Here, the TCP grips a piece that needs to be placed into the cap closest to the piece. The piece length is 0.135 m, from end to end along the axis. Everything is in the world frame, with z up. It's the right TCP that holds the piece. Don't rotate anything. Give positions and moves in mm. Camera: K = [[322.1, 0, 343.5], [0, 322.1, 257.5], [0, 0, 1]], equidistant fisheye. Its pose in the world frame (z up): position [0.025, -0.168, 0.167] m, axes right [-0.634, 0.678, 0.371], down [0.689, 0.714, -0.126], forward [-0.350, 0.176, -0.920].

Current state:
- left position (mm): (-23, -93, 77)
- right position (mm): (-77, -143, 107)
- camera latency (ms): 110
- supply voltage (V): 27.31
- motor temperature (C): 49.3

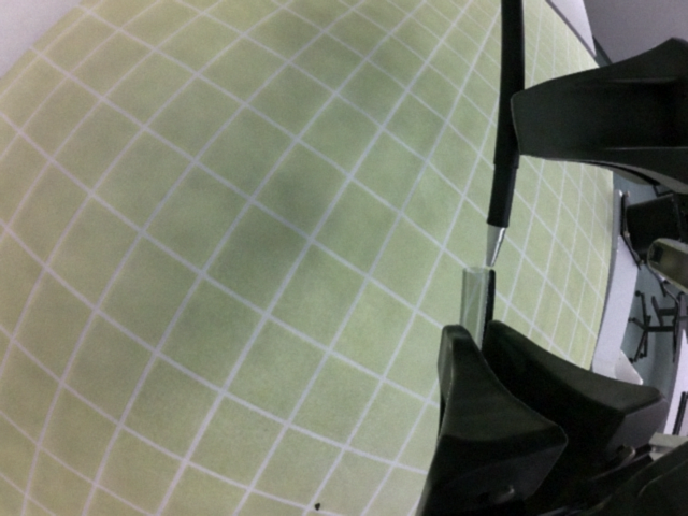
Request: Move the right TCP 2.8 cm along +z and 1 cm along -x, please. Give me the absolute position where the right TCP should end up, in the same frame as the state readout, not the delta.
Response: (-87, -143, 135)
